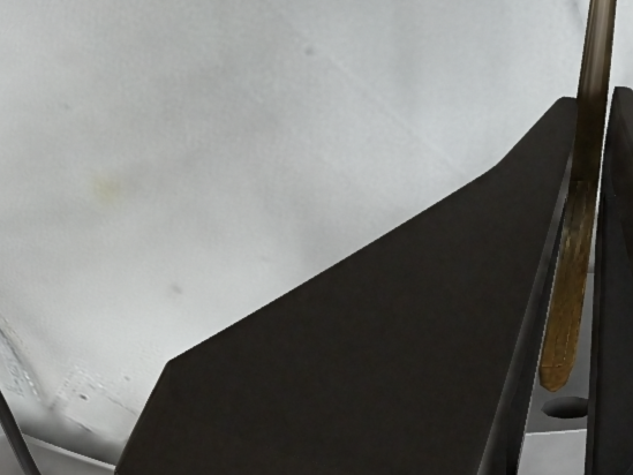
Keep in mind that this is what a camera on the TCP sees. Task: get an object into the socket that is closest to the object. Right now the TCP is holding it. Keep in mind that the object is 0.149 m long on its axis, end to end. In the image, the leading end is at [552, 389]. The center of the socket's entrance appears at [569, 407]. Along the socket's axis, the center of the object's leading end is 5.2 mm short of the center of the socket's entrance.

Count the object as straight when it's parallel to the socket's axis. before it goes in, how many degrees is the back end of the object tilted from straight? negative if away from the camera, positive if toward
+9°
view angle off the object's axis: 38°
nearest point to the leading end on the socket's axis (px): [572, 391]

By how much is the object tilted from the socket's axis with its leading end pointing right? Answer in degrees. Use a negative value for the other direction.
0

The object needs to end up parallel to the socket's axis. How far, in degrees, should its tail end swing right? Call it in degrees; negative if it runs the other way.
0
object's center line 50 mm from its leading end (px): [578, 211]
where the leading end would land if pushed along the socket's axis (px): [550, 404]

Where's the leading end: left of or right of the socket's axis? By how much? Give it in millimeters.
left, 4.4 mm
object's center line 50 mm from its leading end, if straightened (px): [584, 191]
